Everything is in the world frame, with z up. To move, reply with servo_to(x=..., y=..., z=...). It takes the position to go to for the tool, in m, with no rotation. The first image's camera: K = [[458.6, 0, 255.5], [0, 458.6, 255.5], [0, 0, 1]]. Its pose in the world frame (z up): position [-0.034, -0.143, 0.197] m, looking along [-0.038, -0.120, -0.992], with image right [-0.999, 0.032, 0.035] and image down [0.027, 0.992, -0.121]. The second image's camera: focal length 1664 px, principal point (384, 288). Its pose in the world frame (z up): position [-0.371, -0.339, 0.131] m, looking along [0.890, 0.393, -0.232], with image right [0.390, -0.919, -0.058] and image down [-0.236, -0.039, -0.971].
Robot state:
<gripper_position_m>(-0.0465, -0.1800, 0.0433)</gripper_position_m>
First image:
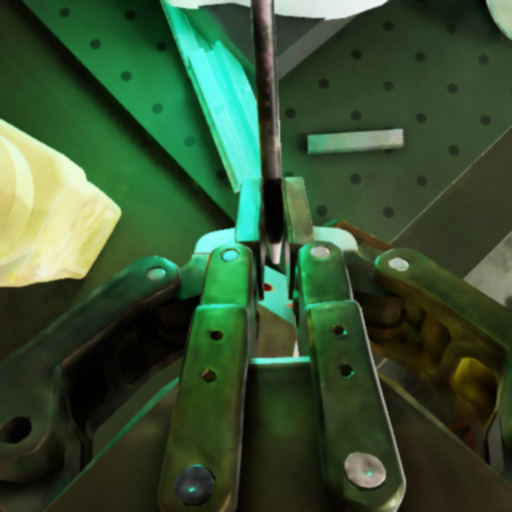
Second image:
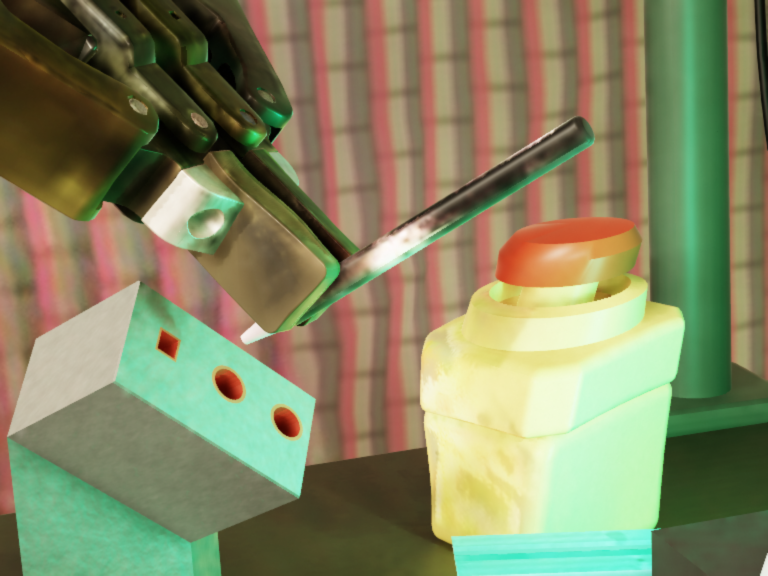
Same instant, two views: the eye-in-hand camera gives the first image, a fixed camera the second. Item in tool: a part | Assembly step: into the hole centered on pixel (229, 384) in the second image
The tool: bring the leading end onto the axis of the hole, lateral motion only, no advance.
servo_to(x=-0.0439, y=-0.1839, z=0.0365)
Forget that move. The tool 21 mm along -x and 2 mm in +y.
servo_to(x=-0.0675, y=-0.1780, z=0.0433)
